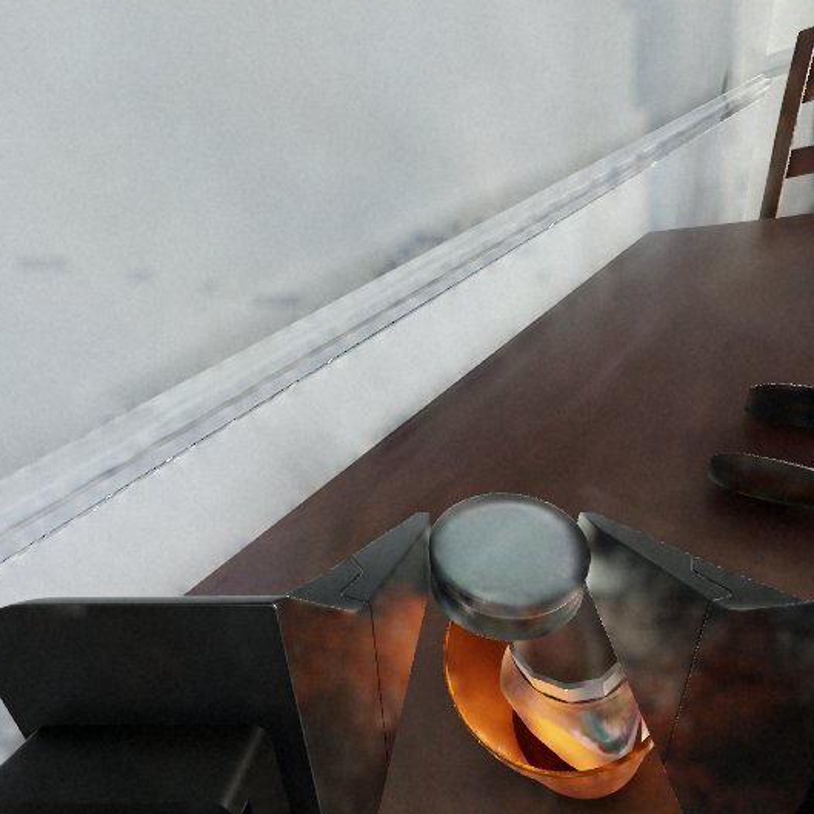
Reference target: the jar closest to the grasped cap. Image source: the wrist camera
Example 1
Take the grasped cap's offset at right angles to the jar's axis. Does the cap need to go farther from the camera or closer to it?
Closer to the camera, by 9 mm.

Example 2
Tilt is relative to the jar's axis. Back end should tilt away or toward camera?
toward

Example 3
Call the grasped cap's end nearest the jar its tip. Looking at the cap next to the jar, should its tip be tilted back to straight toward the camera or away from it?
Its tip should be tilted back away from the camera.

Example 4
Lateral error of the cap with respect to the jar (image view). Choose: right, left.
Left

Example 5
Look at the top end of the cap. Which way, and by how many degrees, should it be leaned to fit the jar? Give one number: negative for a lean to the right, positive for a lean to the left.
+17.3°
